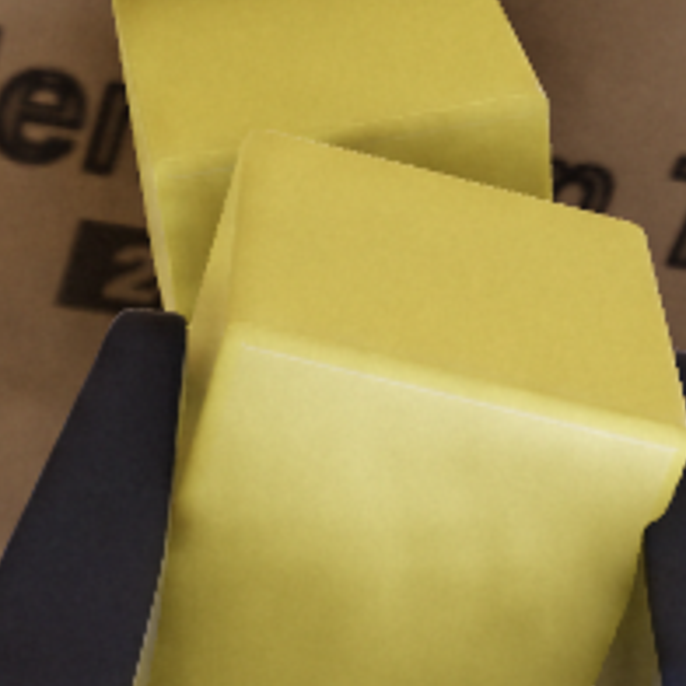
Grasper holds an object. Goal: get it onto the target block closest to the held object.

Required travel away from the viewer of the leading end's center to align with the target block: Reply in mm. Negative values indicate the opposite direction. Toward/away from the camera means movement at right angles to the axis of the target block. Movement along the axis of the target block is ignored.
0.4
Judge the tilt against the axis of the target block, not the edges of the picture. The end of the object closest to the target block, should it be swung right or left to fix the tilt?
It should be swung left.
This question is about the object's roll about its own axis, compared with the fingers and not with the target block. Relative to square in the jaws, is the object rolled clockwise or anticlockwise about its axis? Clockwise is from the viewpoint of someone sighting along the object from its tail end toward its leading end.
Clockwise
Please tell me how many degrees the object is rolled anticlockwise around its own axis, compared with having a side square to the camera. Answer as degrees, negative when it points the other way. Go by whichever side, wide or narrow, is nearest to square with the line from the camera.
-18
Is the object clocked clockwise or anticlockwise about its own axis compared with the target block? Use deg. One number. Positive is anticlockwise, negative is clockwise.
-21
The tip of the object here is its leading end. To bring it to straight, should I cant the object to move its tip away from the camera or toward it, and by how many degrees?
Tip toward the camera, 11°
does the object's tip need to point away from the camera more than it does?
no
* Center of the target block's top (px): (369, 294)
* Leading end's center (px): (391, 345)
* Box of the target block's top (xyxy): [152, 95, 564, 477]
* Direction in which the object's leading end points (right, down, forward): [0.02, -0.46, 0.89]
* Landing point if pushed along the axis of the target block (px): (371, 287)
